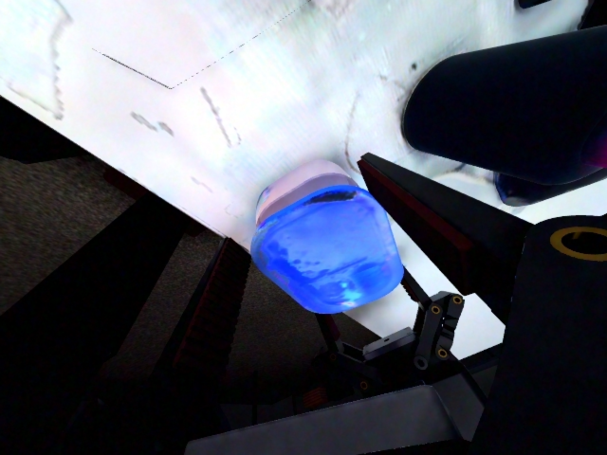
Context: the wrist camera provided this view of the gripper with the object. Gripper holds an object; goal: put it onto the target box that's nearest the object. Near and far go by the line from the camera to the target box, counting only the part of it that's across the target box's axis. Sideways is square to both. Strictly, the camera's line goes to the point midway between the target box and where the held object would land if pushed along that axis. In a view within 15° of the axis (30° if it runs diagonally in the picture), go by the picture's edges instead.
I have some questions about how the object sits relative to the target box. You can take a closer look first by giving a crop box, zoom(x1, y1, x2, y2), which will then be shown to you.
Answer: zoom(160, 130, 430, 400)
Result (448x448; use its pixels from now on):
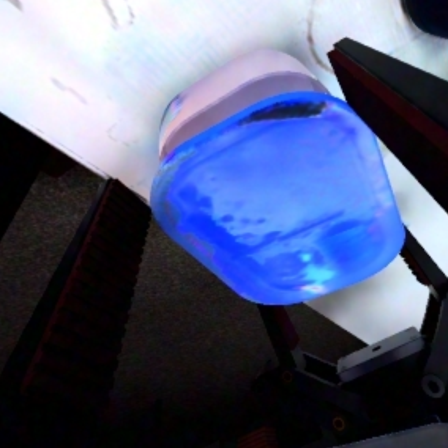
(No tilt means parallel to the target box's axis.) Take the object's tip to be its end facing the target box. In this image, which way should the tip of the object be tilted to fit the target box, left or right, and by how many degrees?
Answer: Left, 5 degrees
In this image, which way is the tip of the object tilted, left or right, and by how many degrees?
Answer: Right, 5 degrees
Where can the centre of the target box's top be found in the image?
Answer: [276, 190]
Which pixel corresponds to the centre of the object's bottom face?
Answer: [289, 223]
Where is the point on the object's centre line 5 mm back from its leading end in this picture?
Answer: [292, 231]
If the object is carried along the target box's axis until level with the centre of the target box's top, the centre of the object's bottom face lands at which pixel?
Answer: [275, 190]
